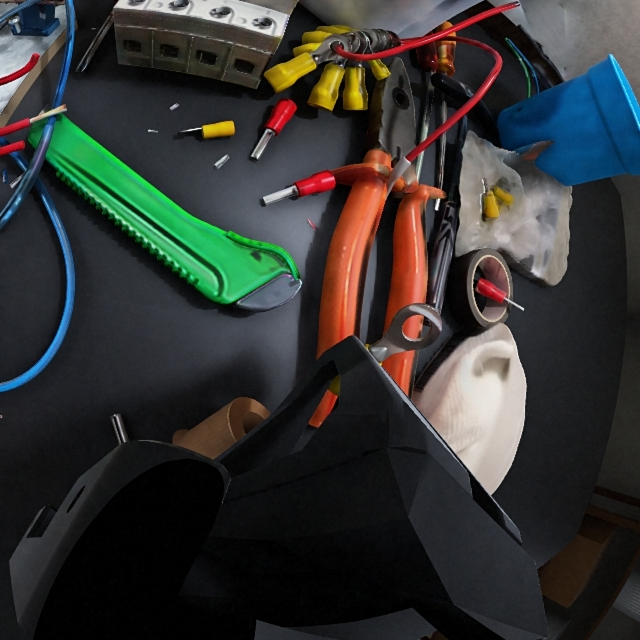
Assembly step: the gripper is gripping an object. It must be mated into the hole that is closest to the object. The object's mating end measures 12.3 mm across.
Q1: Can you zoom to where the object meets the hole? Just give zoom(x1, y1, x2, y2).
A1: zoom(240, 260, 480, 500)
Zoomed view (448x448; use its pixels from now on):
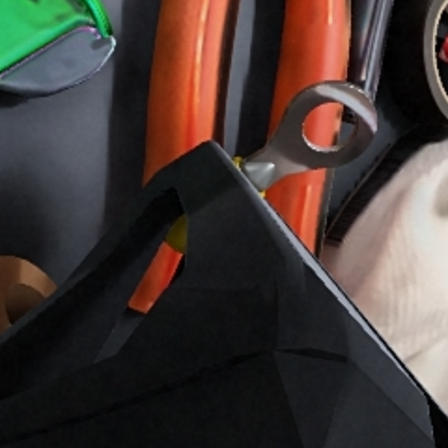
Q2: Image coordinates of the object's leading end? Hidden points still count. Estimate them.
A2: (171, 227)
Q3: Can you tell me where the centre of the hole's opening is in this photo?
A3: (33, 317)
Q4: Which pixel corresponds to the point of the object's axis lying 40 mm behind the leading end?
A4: (347, 113)
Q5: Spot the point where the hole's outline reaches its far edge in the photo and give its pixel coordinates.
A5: (52, 306)
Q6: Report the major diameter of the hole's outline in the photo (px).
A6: 77 px
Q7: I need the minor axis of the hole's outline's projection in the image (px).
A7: 45 px
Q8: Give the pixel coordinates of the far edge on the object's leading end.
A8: (182, 220)
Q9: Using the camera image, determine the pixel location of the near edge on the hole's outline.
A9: (13, 329)
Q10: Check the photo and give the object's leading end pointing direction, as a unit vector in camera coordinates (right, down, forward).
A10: [-0.75, 0.55, 0.37]
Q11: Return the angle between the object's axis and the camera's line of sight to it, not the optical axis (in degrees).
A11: 64°
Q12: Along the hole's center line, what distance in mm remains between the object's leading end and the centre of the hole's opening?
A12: 31.7 mm
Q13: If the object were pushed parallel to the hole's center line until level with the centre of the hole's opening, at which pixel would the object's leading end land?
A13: (54, 300)
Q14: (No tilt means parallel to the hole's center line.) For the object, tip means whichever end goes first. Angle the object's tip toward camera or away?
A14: toward
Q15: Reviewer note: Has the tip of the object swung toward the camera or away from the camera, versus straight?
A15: The tip has swung 5° away from the camera.
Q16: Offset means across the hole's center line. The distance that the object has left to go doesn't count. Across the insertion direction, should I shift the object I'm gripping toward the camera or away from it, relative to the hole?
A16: I should shift it toward the camera.
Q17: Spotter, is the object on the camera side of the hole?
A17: No
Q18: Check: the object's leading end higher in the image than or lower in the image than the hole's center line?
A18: Higher
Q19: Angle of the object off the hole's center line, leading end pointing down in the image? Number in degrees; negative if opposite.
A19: -1
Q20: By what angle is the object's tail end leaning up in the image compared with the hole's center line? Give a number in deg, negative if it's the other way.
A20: -1
